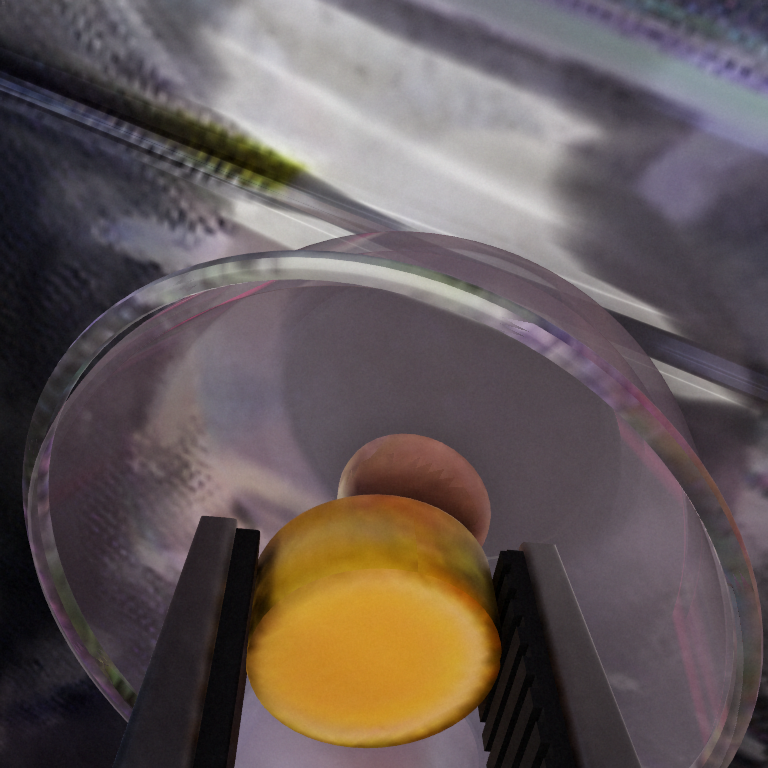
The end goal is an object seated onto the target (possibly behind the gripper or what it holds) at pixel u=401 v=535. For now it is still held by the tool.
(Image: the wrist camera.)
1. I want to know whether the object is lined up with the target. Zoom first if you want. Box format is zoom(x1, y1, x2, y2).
zoom(190, 410, 510, 730)
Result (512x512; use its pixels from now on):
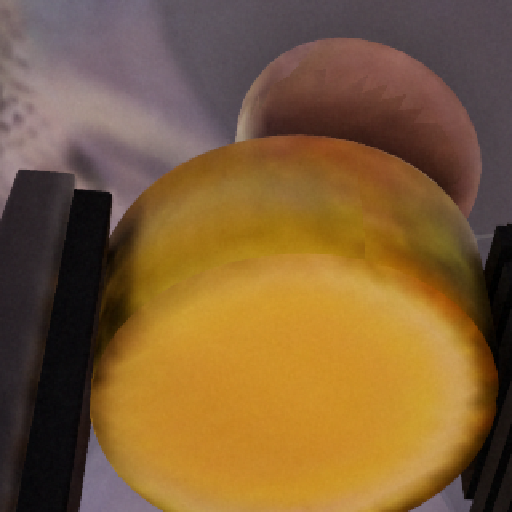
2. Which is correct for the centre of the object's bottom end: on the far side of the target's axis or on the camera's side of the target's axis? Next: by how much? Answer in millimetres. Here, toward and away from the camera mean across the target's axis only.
0.2 mm to the camera's side
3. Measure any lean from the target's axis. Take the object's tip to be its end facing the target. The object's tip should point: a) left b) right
b
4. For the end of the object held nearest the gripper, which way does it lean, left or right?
right
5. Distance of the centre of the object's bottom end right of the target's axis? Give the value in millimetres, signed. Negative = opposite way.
-0.8
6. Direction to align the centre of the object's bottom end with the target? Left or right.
Right
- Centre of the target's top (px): (337, 201)
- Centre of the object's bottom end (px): (290, 279)
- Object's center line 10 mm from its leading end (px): (291, 366)
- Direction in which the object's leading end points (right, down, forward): [-0.02, -0.48, 0.88]
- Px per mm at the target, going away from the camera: 8.3
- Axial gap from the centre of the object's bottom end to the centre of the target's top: 11.9 mm
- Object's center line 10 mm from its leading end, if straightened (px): (250, 361)
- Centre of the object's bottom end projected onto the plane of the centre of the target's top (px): (330, 196)
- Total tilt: 18 deg
